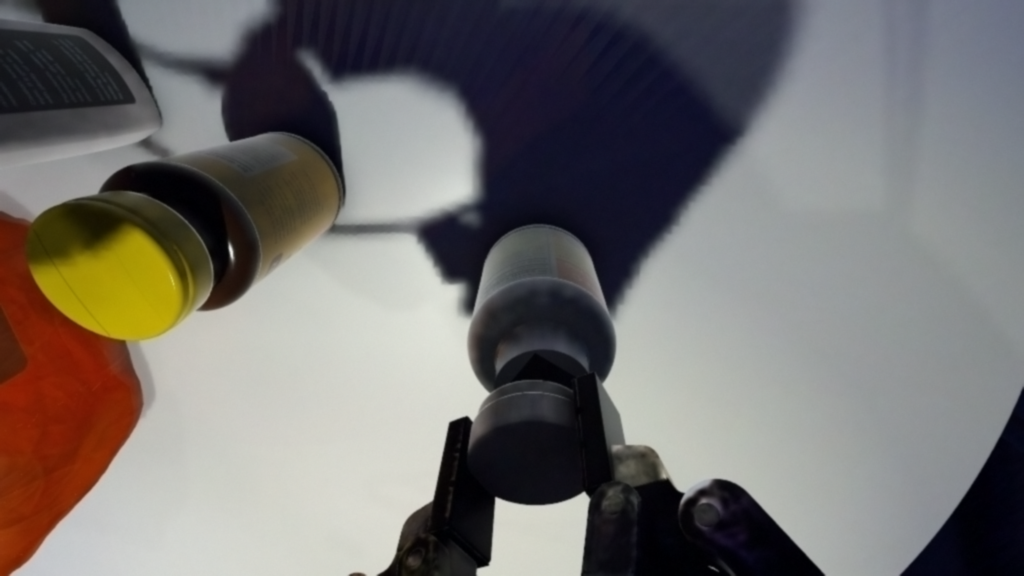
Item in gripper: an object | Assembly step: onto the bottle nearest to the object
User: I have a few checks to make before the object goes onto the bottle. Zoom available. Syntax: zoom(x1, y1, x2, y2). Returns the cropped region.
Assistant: zoom(420, 320, 620, 520)
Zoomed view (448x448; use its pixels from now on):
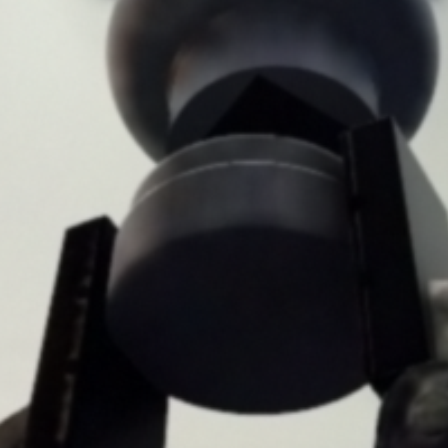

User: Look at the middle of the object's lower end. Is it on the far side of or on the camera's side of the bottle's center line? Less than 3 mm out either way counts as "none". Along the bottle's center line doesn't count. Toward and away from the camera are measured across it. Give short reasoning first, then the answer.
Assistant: Leading end at (254, 226), bottle at (275, 158)
Gap along the axis ≈ 5.5 mm
Pushed straight on, it lands at (254, 201)
Its miss has a component of 42.4 px away from the camera
Scale that way ≈ 5.42 px/mm
Offset = 42.4 / 5.42 = 7.8 mm
Final answer: Far side

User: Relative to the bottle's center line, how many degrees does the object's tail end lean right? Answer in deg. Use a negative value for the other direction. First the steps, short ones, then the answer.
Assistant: Leading end at (254, 226)
10 mm back along its center line: (254, 284)
If it were straight, that would be at (254, 278)
The difference has a component of 0.7 px left
At about 7.4 px/mm, that's 0.7 / 7.4 = 0.1 mm
Its tail end leans asin(0.1 / 10) = 1° that way, so its leading end points right
Final answer: -1

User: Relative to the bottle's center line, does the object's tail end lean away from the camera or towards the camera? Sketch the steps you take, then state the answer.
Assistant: If it were straight, the object would be seen about 42° from end-on
It's seen about 49° from end-on
Its tail end leans 49 - 42 = 7° away from the camera, so its leading end points towards the camera
Final answer: Away
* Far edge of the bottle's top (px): (277, 243)
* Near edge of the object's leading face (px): (251, 134)
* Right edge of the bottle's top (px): (386, 156)
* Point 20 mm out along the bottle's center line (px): (279, 257)
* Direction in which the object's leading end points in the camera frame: [0.04, -0.54, 0.84]
